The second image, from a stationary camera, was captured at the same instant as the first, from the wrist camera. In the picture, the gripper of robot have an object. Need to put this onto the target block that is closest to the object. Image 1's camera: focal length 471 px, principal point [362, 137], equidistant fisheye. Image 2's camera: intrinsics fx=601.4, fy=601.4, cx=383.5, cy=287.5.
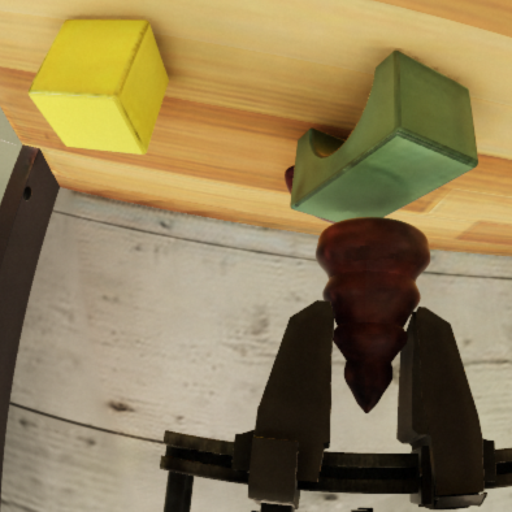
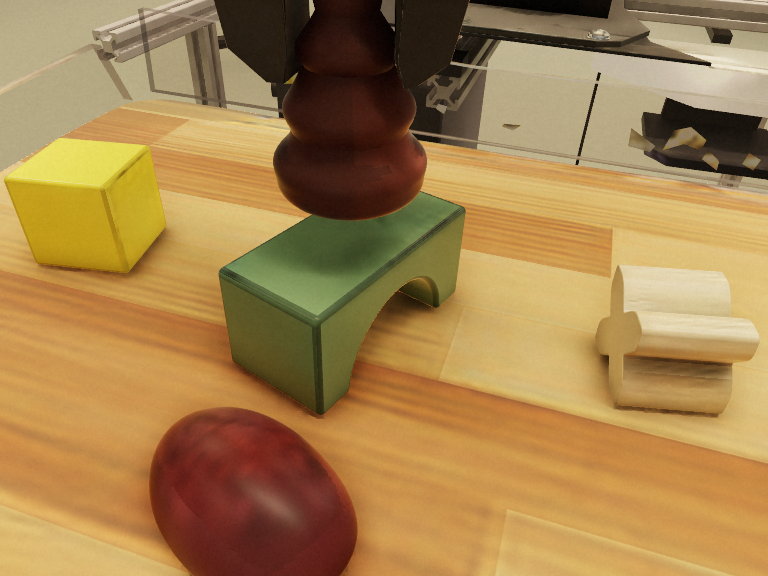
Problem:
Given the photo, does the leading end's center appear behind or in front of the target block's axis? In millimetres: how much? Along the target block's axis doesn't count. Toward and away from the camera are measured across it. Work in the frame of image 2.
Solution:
in front, 2.2 mm
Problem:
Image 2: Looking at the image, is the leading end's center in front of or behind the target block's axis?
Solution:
in front
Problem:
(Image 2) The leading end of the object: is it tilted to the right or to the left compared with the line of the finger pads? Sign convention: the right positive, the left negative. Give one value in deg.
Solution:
0
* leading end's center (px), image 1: [373, 233]
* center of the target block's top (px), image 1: [375, 191]
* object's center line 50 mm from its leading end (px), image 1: [367, 403]
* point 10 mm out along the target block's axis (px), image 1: [374, 221]
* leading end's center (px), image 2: [351, 191]
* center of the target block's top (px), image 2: [353, 234]
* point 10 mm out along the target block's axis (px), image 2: [352, 197]
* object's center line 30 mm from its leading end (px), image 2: [348, 55]
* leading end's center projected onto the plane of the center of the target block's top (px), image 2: [351, 239]
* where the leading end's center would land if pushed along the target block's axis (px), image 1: [374, 194]
